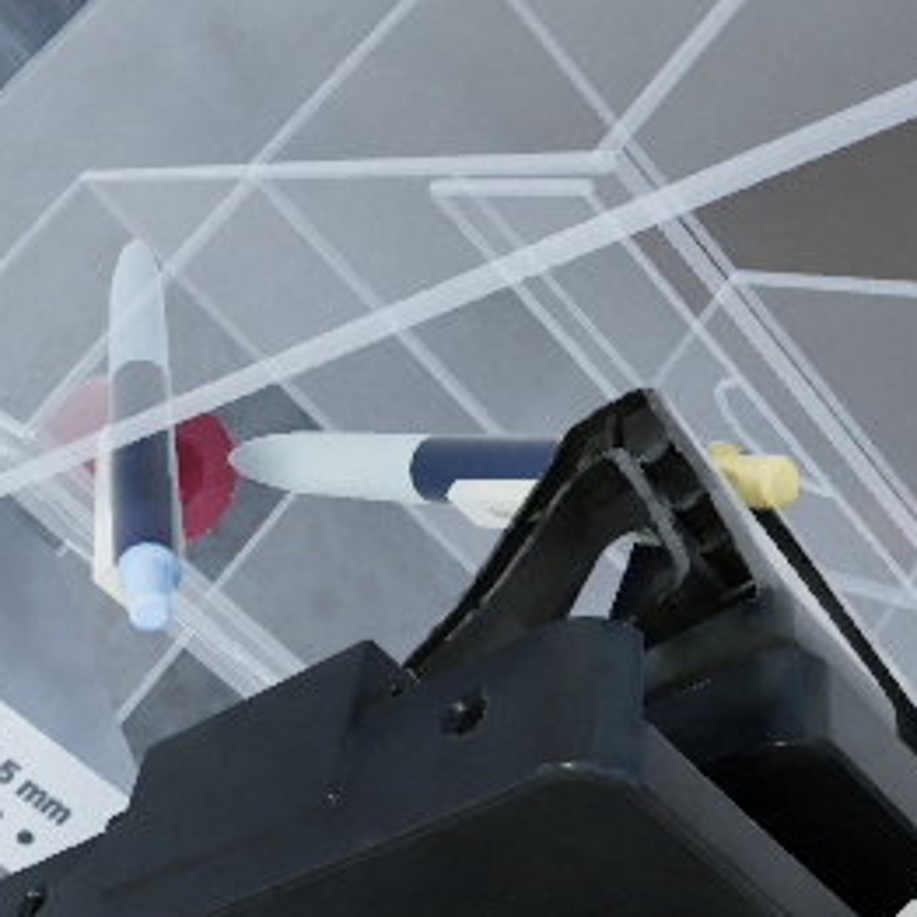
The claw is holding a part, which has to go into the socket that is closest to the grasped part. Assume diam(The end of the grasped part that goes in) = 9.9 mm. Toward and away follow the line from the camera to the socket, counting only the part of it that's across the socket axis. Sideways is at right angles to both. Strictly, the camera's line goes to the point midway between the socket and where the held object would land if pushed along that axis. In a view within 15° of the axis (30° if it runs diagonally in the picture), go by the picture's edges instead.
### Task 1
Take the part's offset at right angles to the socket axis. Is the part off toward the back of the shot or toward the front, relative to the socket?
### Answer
Toward the back
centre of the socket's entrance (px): (169, 473)
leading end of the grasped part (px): (234, 458)
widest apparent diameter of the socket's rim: 75 px
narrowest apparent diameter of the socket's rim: 69 px
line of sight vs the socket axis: 22°
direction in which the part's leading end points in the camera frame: [-0.61, 0.09, 0.79]
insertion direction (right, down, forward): [-0.57, -0.03, 0.82]
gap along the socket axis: 11 mm
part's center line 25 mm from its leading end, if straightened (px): (288, 479)
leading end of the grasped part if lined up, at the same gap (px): (188, 482)
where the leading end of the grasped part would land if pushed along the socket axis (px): (213, 449)
